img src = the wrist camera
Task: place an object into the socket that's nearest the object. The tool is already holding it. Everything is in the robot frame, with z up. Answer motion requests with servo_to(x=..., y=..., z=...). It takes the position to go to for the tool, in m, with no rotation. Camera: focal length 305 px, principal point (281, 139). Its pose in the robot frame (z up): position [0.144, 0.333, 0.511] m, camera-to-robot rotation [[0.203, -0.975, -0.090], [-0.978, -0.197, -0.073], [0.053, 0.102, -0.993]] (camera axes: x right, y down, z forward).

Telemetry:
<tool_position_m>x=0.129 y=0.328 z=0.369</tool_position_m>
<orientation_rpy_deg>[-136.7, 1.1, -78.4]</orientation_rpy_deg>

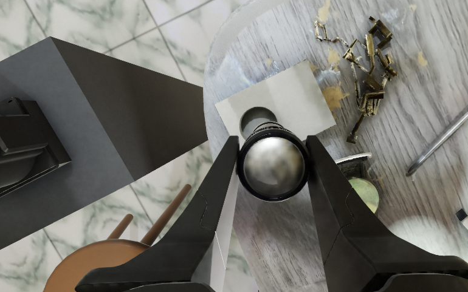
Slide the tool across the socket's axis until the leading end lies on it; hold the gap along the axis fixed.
servo_to(x=0.137, y=0.338, z=0.369)
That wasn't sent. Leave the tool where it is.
servo_to(x=0.129, y=0.328, z=0.369)
